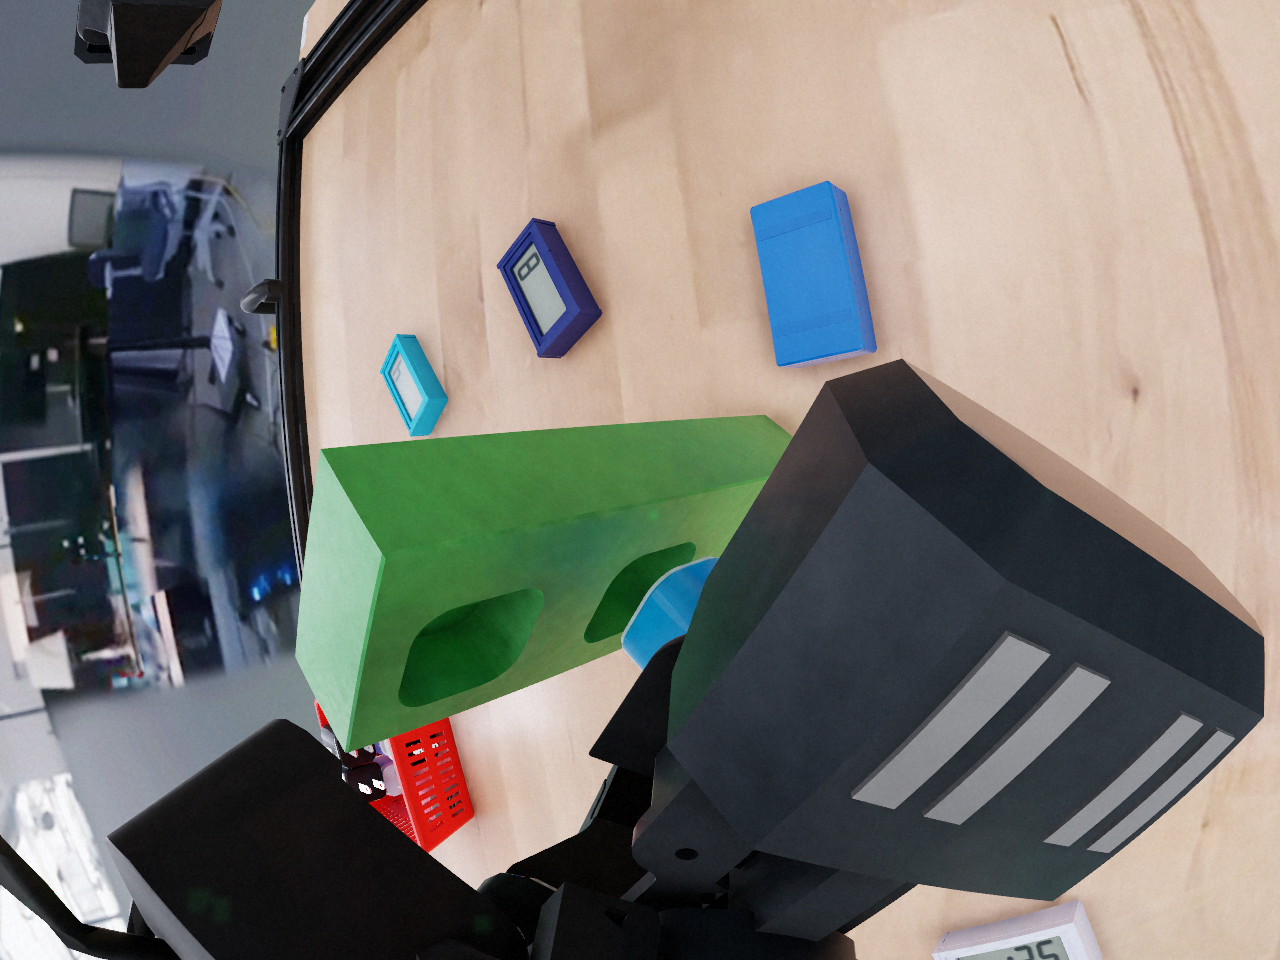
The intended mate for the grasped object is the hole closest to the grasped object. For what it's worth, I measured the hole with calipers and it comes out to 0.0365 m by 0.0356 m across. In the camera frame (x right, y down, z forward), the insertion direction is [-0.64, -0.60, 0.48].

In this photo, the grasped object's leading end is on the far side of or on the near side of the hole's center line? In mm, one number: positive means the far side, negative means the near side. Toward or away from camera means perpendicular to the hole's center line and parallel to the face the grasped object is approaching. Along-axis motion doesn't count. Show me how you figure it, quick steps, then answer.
Leading end at [666, 597], hole at [641, 593]
Gap along the axis ≈ 10.5 mm
Pushed straight in, it lands at [641, 571]
Its miss has a component of 15.8 px to the near side
Scale that way ≈ 1.34 px/mm
Offset = 15.8 / 1.34 = 11.8 mm
=> -11.8
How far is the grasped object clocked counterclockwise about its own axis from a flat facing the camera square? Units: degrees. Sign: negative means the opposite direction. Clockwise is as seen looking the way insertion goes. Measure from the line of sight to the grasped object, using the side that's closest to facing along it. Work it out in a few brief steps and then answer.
Across its leading end, its midline runs from [643, 633] to [690, 558]
Square to the camera, that would run from [628, 635] to [702, 560]
So it's rolled about 36° counterclockwise
=> 36
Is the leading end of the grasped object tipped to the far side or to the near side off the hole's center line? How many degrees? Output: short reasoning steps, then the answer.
If it were straight, the grasped object would be seen about 70° from end-on
It's seen about 71° from end-on
Its rear end leans 71 - 70 = 1° to the far side, so its leading end points to the near side
=> 1° to the near side
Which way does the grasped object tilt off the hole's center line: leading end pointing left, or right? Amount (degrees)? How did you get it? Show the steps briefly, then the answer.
Leading end at [666, 597]
10 mm back along its center line: [691, 622]
If it were straight, that would be at [690, 623]
The difference has a component of 1.0 px right
At about 3.8 px/mm, that's 1.0 / 3.8 = 0.3 mm
Its rear end leans asin(0.3 / 10) = 2° that way, so its leading end points left
=> 2° left
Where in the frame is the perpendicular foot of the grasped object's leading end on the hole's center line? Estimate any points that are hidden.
[664, 618]
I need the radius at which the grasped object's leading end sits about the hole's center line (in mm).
12.4
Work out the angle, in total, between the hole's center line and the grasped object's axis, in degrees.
2
